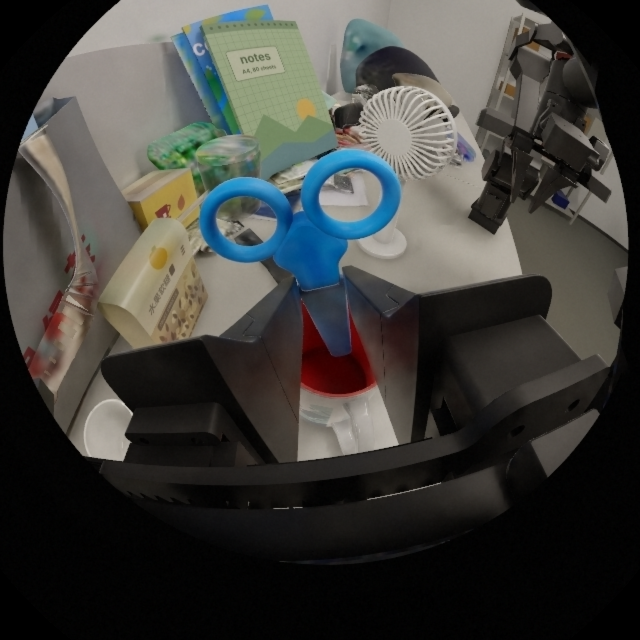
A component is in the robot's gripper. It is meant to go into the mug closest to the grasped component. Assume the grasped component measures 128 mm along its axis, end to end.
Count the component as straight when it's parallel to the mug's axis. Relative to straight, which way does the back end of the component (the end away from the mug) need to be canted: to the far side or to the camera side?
Far side

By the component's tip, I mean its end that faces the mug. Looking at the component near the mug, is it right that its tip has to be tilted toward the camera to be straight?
Yes

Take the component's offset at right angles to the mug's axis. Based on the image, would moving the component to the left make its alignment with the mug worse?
No

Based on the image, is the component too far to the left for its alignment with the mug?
No

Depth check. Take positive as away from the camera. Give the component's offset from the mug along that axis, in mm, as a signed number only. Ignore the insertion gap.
-10.1

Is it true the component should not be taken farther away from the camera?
No

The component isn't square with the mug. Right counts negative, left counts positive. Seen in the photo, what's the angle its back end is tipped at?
13°
